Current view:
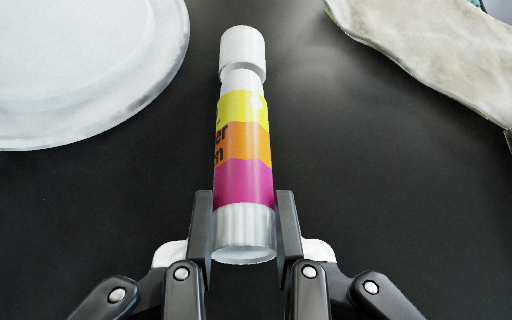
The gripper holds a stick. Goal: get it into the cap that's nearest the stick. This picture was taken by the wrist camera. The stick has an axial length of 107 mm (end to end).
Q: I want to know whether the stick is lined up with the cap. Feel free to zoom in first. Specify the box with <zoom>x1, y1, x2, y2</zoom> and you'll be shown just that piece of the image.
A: <zoom>110, 30, 370, 290</zoom>
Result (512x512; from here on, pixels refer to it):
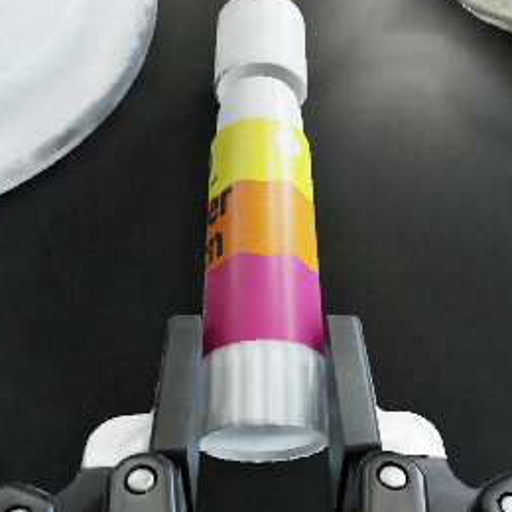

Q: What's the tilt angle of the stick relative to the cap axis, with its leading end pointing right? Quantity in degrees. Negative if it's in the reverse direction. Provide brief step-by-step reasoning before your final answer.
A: Leading end at (259, 105)
50 mm back along its center line: (261, 233)
If it were straight, that would be at (258, 246)
The difference has a component of 2.7 px right
At about 3.6 px/mm, that's 2.7 / 3.6 = 0.8 mm
Its back end leans asin(0.8 / 50) = 1° that way, so its leading end points left
Final answer: -1

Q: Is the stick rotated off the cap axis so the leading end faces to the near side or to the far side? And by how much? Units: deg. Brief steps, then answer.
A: If it were straight, the stick would be seen about 51° from end-on
It's seen about 42° from end-on
Its back end leans 51 - 42 = 9° to the near side, so its leading end points to the far side
Final answer: far side, 9°
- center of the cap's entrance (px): (260, 92)
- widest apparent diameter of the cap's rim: 86 px
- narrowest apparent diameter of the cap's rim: 57 px
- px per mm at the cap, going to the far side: 2.0
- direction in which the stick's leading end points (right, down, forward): [-0.03, -0.84, 0.55]
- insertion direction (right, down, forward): [-0.01, -0.91, 0.42]
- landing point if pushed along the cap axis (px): (259, 87)
